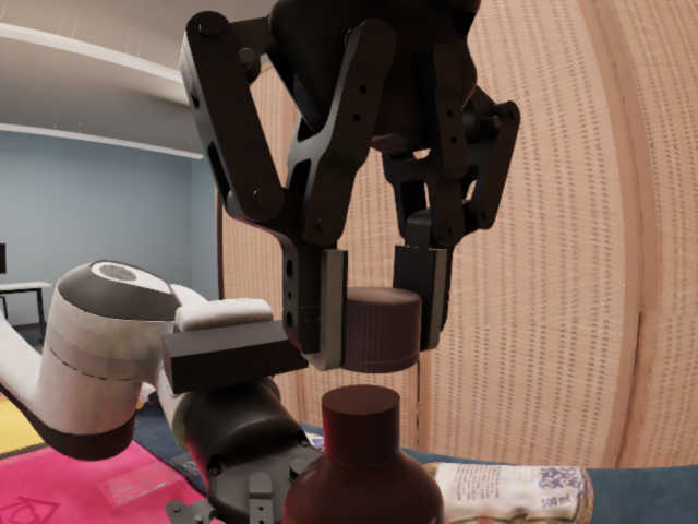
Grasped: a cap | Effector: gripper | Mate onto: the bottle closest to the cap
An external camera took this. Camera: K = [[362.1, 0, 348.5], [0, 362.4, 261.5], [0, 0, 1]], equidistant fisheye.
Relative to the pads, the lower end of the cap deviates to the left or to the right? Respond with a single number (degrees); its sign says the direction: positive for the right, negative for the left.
0
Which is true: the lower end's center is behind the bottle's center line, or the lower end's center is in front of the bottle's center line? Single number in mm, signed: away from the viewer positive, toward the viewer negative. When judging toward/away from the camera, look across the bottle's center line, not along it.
3.0
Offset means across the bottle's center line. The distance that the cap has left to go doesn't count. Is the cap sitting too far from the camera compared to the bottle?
Yes
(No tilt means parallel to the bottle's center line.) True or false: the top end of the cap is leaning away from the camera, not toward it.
False
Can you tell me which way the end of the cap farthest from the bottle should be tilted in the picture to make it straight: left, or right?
Left
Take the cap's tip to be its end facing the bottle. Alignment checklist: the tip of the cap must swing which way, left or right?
right
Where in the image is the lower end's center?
[371, 357]
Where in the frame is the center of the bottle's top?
[360, 397]
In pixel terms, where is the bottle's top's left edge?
[320, 397]
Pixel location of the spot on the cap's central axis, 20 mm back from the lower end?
[374, 301]
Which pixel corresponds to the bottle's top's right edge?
[400, 396]
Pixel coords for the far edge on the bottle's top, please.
[361, 383]
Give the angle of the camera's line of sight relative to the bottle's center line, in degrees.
67 degrees
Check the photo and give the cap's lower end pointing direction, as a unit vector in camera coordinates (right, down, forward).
[-0.02, 0.99, 0.10]
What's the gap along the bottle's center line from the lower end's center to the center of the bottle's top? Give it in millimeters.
14.2 mm
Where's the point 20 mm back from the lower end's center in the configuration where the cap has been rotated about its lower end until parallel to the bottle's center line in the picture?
[370, 300]
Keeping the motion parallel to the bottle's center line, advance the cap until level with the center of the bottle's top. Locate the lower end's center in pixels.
[372, 394]
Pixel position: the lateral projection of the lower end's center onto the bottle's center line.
[359, 360]
